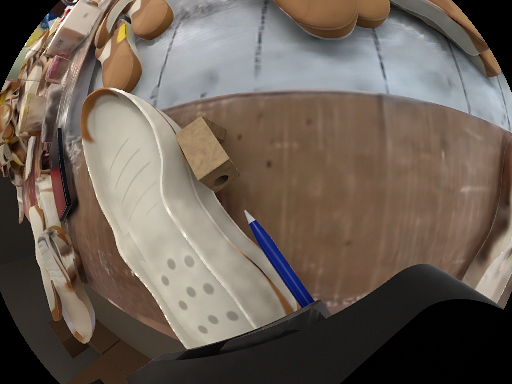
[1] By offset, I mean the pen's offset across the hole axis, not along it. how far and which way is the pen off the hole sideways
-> 2.5 mm right

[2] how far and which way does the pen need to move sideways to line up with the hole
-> 2.5 mm left
